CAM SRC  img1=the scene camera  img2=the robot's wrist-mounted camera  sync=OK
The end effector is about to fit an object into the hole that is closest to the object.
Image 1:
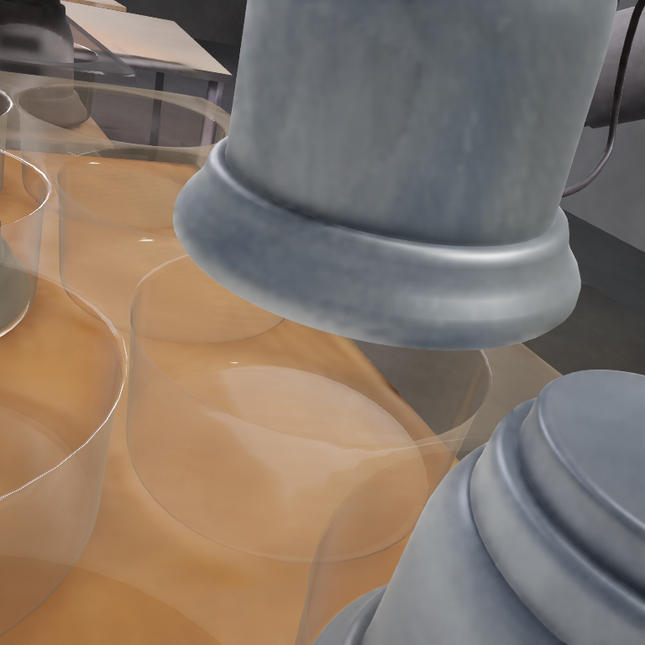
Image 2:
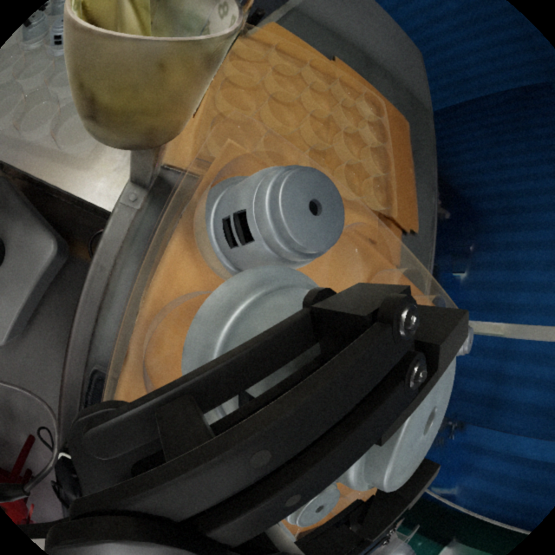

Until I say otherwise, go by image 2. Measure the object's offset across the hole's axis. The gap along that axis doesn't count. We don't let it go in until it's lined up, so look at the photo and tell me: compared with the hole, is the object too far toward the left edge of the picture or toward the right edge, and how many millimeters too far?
Toward the right edge, 11.9 mm
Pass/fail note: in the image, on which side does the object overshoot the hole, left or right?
Right
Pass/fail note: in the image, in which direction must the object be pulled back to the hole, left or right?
Left
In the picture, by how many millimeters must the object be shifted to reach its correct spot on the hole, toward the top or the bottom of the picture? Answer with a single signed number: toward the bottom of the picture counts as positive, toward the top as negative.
+18.6 mm
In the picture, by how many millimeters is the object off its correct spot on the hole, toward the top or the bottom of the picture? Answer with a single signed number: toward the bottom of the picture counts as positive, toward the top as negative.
-18.6 mm
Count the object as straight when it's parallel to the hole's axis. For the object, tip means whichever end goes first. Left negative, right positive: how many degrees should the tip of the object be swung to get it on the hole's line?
4°
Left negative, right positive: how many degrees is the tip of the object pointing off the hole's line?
-4°
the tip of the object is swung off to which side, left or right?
left
